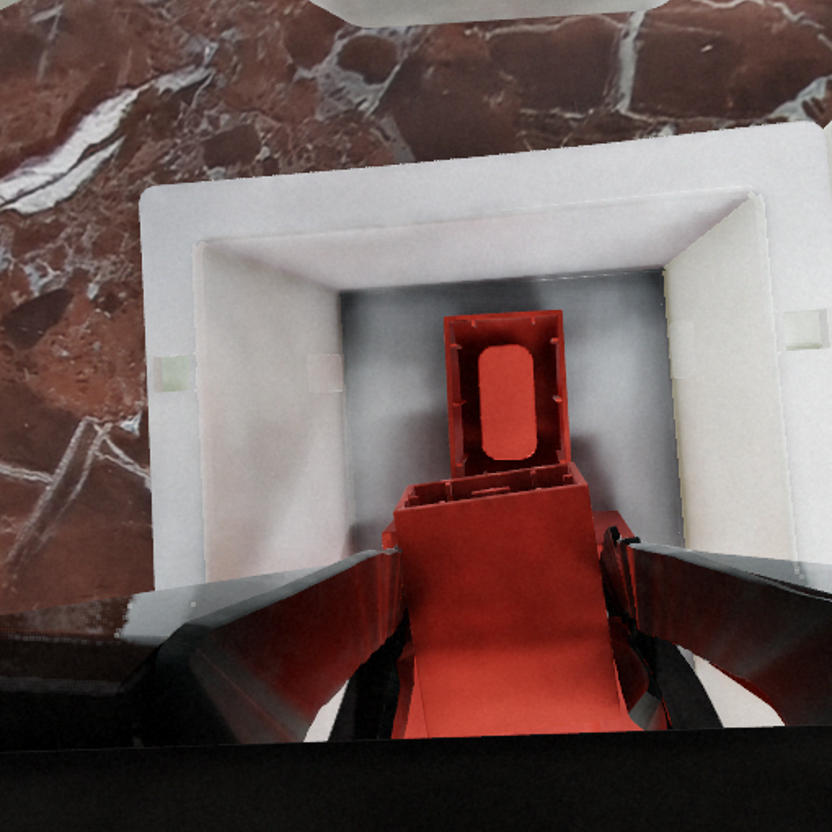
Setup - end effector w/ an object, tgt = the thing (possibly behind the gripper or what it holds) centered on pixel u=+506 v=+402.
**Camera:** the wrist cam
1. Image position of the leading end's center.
[505, 572]

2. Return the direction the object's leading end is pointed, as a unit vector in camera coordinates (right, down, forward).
[0.03, -0.03, 1.00]

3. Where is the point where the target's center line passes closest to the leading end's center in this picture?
[499, 414]

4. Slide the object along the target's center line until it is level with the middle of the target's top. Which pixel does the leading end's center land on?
[511, 517]

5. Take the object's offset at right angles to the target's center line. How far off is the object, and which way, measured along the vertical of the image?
30.0 mm toward the bottom

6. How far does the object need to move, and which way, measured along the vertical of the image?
30.0 mm toward the top

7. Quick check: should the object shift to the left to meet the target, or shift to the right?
It should shift to the left.

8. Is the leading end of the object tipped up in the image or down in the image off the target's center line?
up

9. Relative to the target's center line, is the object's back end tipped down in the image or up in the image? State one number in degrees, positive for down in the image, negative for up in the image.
4

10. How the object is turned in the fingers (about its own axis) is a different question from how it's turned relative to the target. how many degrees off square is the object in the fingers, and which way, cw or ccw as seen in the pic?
5° ccw

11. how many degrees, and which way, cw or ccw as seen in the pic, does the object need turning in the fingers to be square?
5° cw

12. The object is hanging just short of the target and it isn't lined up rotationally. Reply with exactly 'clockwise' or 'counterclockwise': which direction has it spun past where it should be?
counterclockwise

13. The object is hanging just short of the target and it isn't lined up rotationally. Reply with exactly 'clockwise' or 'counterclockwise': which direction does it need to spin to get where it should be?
clockwise

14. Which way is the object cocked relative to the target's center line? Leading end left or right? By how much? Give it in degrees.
4° left
